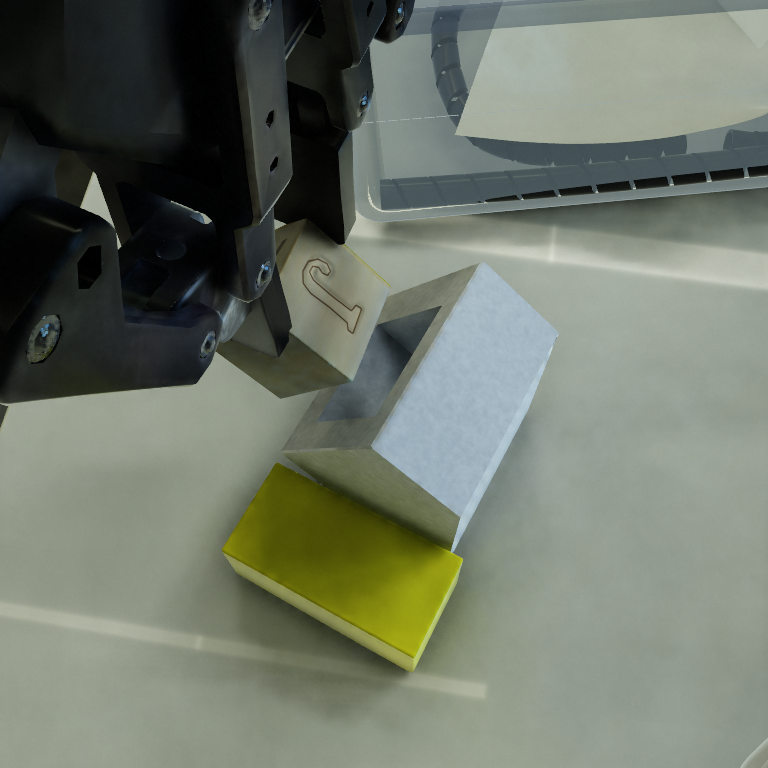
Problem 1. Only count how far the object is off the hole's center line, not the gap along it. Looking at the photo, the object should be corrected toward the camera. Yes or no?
No
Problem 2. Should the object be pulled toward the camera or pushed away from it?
pushed
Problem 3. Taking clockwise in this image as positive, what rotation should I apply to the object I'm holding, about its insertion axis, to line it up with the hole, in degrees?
+12°
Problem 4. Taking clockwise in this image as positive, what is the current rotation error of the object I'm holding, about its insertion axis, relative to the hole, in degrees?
-12°
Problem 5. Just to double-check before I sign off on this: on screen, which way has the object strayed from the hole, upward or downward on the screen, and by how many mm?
Downward, 2.4 mm
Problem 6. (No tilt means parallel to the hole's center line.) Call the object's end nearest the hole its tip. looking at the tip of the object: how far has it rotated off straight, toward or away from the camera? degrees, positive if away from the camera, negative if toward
+10°
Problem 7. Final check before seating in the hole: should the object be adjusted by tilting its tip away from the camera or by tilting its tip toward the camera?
It should be adjusted by tilting its tip 10° toward the camera.
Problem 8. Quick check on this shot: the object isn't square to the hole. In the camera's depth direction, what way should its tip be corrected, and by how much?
Toward the camera, 10°
